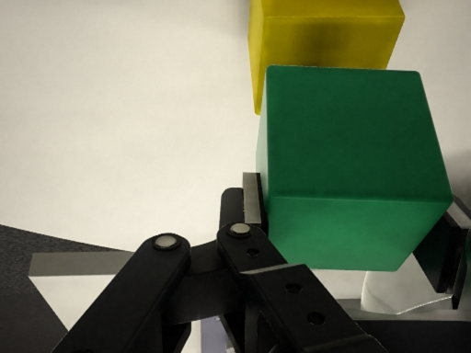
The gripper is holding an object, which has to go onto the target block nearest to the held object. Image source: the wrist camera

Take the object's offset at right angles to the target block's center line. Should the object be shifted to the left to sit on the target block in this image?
No

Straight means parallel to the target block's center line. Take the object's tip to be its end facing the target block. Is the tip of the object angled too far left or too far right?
Too far right

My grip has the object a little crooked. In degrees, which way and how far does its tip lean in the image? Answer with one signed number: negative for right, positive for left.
-4°

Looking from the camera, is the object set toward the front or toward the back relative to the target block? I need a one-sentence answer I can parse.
It is set toward the back.

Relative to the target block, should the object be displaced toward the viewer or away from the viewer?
Toward the viewer
